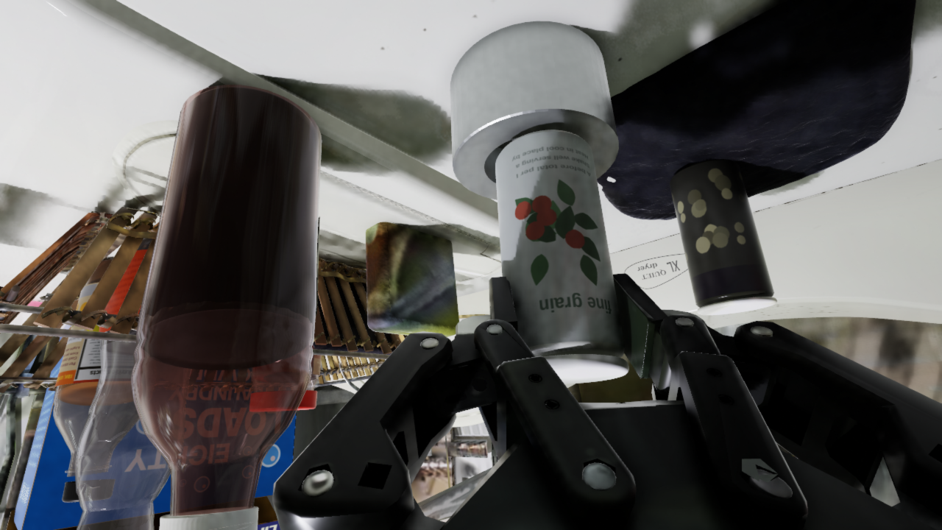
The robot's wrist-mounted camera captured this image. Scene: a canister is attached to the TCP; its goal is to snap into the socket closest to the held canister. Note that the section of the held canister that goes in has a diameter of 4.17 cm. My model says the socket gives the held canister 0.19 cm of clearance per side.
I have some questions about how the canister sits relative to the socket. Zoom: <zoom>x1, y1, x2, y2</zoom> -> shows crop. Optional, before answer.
<zoom>310, 70, 770, 530</zoom>
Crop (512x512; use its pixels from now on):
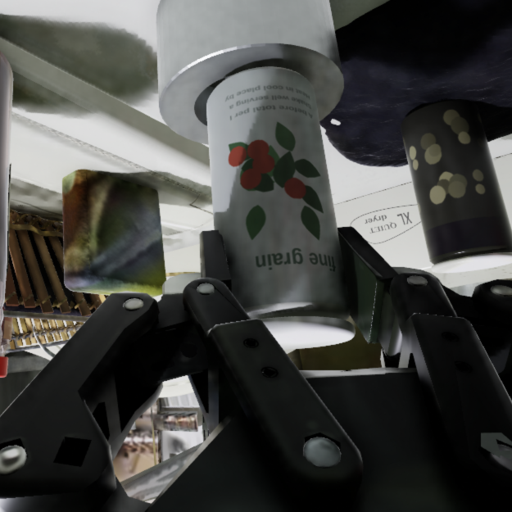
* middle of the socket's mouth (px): [249, 105]
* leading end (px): [259, 99]
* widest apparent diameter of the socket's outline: 114 px
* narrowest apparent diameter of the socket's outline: 60 px
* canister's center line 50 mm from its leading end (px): [270, 218]
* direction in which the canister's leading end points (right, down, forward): [-0.02, -0.92, 0.38]
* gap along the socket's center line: 3.6 mm
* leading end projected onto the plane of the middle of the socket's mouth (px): [258, 91]
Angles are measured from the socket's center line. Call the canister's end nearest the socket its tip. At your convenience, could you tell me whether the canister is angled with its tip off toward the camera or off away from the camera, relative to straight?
Away
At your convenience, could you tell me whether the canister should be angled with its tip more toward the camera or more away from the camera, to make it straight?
Toward
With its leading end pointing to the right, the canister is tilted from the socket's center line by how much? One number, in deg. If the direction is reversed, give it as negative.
1
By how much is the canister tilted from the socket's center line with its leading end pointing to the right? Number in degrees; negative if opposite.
1
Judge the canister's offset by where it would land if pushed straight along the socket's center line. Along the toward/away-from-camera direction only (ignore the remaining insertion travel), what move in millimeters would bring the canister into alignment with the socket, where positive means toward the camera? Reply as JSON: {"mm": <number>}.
{"mm": -8.9}
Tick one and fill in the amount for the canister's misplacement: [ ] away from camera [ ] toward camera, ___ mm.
Toward camera, 8.9 mm
